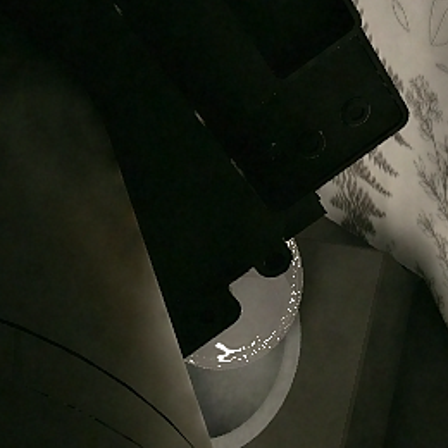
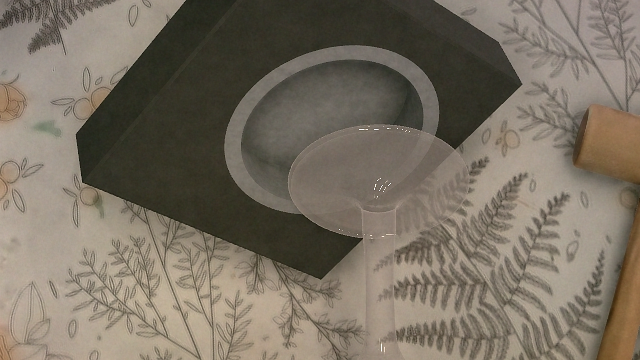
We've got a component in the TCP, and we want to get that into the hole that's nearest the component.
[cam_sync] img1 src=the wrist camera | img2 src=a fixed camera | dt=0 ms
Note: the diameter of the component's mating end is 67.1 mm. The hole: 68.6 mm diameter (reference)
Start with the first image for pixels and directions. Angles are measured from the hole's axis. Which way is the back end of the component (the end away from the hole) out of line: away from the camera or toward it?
Toward it

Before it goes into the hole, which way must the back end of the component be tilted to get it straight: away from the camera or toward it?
The back end must be tilted 16.5° away from the camera.

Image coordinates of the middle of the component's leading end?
(219, 276)

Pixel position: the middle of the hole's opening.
(207, 340)

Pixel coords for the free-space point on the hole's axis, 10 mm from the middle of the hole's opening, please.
(193, 331)

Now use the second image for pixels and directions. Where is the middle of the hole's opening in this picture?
(333, 134)

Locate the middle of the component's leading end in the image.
(378, 181)

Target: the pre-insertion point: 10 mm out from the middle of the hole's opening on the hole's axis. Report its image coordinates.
(340, 152)

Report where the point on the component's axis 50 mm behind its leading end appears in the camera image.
(379, 295)

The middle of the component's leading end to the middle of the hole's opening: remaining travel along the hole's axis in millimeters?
10 mm

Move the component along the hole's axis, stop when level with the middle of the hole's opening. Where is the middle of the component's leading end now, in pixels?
(371, 163)

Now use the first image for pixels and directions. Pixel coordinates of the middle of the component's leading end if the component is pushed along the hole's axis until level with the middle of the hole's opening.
(232, 287)
